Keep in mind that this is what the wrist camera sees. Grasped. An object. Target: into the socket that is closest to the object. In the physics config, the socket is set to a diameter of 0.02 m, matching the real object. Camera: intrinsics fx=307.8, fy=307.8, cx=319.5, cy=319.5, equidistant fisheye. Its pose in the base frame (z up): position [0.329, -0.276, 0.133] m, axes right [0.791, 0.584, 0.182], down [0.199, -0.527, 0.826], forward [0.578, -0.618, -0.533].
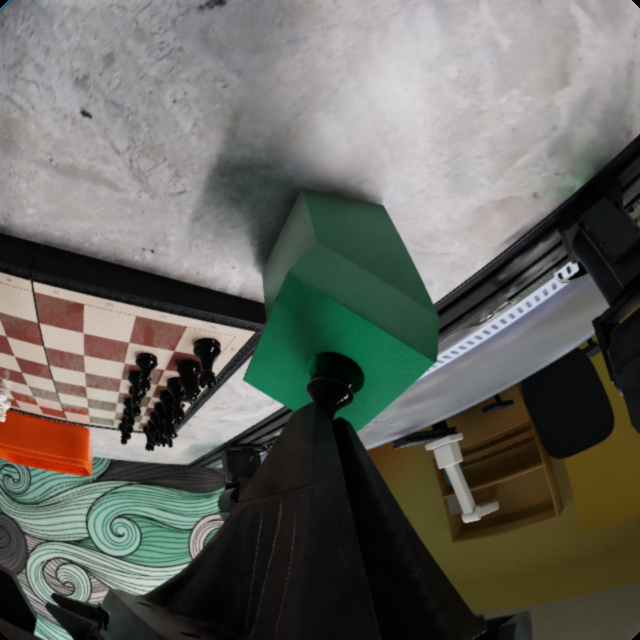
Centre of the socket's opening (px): (335, 374)
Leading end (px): (332, 382)
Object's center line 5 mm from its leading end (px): (329, 395)
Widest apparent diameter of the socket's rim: 59 px
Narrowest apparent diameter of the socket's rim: 40 px
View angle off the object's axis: 63.6°
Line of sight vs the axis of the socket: 47.1°
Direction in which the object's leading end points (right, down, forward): [0.26, -0.76, 0.60]
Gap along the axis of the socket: 3.4 mm
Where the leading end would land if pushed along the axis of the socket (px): (335, 375)

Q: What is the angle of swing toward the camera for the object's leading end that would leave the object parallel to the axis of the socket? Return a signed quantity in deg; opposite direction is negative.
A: -14.7

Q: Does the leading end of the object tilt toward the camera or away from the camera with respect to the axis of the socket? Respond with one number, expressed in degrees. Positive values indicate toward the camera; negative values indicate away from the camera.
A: 14.7

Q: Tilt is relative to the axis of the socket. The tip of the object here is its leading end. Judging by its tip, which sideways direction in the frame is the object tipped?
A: Left

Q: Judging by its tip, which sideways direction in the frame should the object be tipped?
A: Right

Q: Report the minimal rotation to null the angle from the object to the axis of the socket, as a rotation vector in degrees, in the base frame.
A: [-8, -13, -6]

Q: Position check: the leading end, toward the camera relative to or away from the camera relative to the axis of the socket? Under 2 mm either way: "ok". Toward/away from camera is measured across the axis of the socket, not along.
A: ok
